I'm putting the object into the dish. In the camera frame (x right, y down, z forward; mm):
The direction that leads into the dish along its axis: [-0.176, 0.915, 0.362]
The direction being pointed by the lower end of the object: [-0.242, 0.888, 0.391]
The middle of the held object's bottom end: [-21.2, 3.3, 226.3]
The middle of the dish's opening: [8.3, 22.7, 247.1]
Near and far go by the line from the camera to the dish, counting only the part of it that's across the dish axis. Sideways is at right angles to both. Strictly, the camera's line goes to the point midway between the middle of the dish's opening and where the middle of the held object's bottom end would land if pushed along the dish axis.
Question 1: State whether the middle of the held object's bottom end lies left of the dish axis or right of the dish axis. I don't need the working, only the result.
Left
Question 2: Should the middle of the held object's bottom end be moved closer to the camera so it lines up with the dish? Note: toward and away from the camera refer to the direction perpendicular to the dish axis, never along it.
No
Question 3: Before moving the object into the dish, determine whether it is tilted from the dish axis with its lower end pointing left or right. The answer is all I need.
Left
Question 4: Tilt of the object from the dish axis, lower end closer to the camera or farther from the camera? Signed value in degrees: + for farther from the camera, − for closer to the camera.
2
